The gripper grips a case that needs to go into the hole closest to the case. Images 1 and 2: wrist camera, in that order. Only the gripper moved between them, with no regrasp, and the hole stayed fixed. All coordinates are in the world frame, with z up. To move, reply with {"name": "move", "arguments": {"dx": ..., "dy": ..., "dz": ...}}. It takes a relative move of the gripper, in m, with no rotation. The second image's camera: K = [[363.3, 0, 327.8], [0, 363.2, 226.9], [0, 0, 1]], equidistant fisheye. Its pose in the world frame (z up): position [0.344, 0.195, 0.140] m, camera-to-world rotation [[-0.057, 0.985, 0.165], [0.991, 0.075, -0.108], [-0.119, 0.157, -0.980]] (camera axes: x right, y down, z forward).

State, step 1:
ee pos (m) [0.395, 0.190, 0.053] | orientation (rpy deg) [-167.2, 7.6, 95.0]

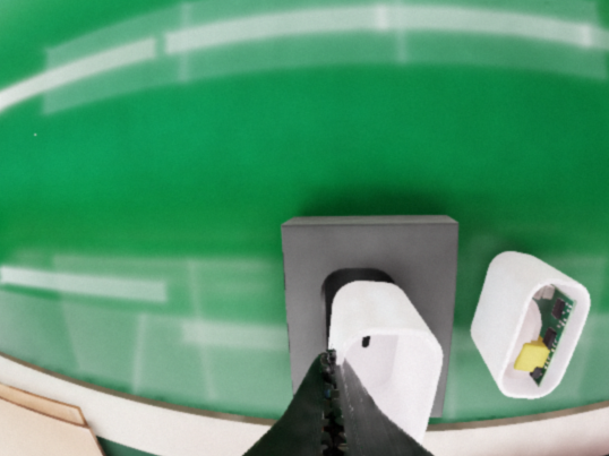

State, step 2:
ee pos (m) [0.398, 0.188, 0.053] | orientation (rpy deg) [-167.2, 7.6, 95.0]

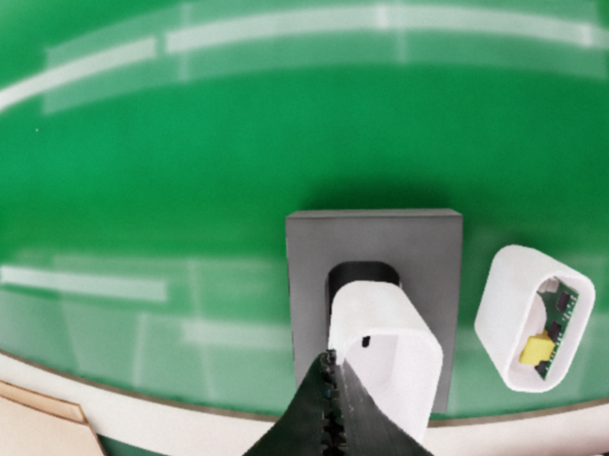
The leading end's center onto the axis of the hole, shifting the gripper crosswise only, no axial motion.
{"name": "move", "arguments": {"dx": -0.006, "dy": -0.002, "dz": 0.000}}
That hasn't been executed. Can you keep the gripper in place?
{"name": "move", "arguments": {"dx": 0.000, "dy": 0.000, "dz": 0.000}}
